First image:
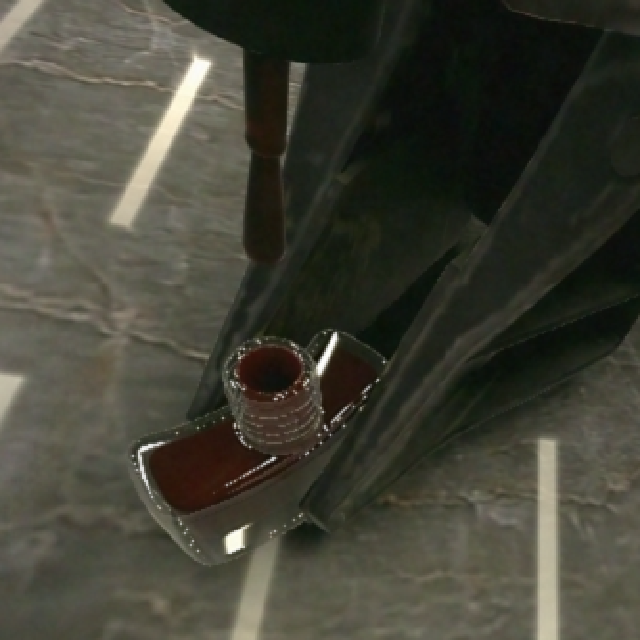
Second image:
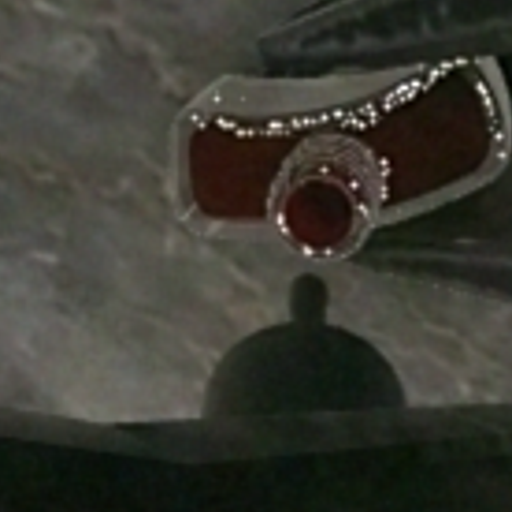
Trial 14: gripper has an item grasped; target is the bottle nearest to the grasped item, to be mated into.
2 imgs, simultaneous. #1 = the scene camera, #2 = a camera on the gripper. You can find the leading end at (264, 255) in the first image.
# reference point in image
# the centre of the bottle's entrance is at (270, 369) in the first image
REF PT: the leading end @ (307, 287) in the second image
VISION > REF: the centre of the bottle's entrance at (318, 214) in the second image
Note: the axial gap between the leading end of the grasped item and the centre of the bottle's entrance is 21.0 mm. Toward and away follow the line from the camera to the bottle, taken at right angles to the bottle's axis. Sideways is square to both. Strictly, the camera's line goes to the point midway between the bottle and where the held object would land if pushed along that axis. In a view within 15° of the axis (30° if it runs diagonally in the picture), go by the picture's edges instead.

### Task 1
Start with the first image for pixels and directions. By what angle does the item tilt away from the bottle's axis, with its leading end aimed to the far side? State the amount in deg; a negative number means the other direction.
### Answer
-2
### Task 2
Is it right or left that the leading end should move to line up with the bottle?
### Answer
Left
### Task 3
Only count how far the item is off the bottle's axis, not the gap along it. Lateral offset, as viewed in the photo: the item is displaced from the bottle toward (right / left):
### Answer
Right
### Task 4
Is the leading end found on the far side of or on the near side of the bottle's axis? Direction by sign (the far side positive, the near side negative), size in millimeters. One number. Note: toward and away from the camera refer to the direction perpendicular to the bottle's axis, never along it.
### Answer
+1
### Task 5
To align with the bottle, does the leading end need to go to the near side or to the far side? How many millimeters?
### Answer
Near side, 1 mm
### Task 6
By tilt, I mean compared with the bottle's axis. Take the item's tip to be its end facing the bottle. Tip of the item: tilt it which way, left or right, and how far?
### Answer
7° to the right
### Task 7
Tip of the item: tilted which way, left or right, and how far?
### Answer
7° to the left
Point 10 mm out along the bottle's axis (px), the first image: (260, 324)
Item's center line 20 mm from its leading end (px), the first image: (266, 65)
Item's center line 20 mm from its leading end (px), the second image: (303, 386)
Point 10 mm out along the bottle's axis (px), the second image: (305, 246)
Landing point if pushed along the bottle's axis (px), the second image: (334, 214)
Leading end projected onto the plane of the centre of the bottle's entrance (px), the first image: (282, 364)
